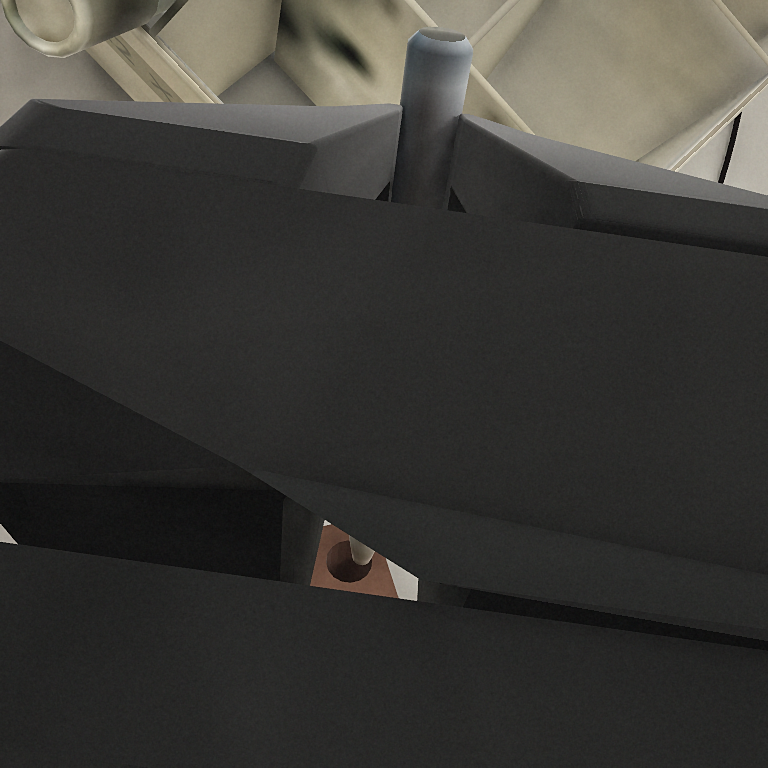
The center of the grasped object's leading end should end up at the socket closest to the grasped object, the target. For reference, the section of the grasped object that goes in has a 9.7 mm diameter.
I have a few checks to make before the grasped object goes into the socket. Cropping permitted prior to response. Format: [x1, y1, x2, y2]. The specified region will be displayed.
[310, 520, 420, 630]
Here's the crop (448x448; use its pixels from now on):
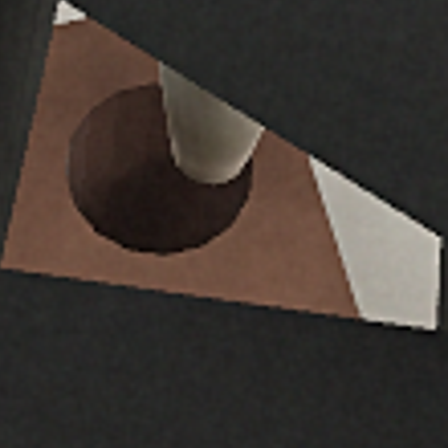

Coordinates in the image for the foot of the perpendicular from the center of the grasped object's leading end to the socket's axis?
[162, 144]

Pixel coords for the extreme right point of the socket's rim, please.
[253, 180]

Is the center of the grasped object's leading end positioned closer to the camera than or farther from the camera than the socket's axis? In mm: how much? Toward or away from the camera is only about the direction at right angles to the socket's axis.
0.0 mm

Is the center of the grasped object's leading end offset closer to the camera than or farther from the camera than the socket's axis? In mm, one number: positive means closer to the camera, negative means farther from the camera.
0.0

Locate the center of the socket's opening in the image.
[159, 167]

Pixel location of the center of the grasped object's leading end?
[210, 151]

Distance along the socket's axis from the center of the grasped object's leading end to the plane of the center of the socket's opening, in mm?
3.2 mm

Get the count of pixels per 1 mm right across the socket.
14.6

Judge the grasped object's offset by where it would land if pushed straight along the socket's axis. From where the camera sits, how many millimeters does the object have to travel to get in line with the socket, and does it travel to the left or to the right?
3.3 mm, to the left

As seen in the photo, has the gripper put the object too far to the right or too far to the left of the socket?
It has put it too far to the right.

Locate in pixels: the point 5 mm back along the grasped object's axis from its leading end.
[216, 109]

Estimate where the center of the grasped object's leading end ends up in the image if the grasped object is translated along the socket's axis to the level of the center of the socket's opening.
[206, 174]

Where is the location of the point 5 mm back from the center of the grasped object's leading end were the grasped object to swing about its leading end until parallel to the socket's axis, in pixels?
[215, 115]

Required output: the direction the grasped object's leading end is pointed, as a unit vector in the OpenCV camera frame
[-0.11, 0.73, 0.67]
